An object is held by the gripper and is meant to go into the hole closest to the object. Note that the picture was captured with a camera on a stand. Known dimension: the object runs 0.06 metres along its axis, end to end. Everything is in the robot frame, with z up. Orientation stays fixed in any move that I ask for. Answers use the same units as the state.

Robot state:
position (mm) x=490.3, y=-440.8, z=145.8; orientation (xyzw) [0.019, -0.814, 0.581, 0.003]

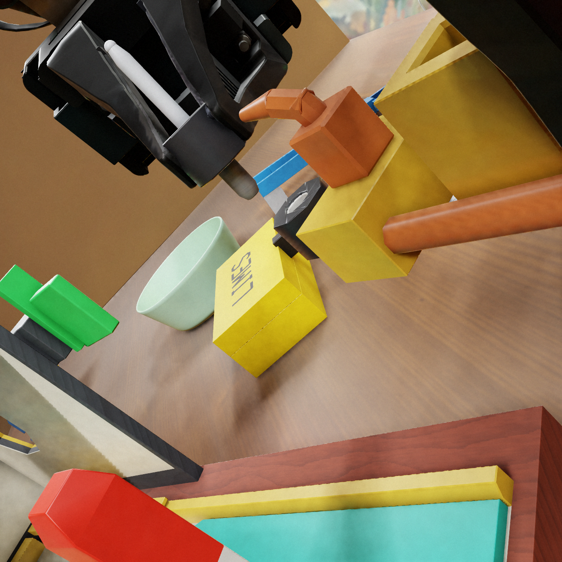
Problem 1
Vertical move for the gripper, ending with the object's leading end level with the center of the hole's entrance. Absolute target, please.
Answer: x=490.3, y=-440.8, z=135.6

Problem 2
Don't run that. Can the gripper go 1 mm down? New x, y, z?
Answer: x=490.3, y=-440.8, z=144.8
